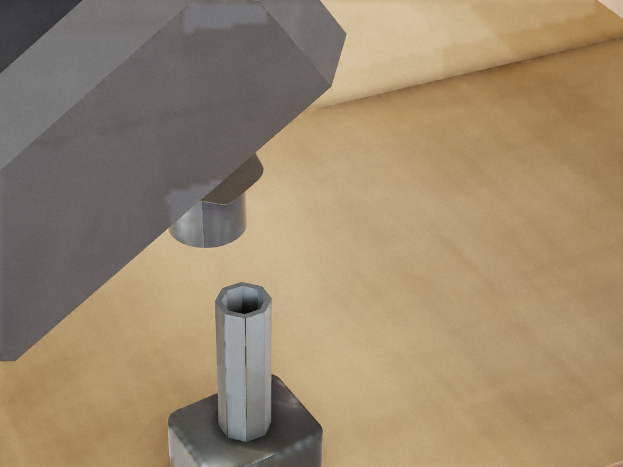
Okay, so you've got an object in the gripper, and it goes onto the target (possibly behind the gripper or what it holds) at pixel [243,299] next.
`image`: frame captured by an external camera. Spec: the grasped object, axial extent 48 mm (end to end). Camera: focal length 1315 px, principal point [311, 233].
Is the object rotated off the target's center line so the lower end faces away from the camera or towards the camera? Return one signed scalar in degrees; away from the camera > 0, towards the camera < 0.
0.9
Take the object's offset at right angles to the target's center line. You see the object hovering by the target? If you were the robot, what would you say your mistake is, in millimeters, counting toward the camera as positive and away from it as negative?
+4 mm
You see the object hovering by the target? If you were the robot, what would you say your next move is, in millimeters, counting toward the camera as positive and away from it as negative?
-4 mm
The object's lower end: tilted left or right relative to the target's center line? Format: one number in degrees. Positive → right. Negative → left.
0.7
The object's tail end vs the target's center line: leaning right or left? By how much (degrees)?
left, 0.7°
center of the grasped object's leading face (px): [207, 223]
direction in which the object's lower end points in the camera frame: [-0.01, 0.79, 0.62]
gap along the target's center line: 25 mm
